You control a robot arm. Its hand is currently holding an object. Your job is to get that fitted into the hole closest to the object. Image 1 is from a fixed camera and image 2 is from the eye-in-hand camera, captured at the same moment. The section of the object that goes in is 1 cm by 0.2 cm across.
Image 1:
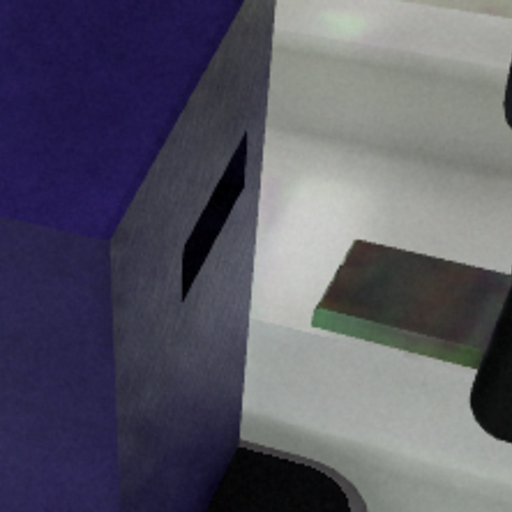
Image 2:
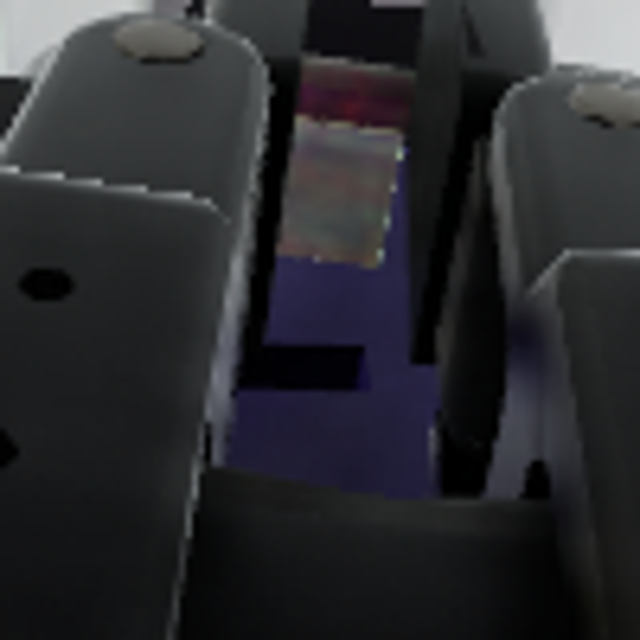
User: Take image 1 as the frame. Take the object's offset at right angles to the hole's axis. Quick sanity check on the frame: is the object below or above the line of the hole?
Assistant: Below

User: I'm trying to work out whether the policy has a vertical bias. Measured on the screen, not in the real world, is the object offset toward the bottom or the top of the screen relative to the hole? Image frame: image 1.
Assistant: Bottom

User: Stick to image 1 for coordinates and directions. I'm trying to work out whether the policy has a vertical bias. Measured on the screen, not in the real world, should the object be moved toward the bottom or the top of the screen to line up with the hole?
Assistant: Top
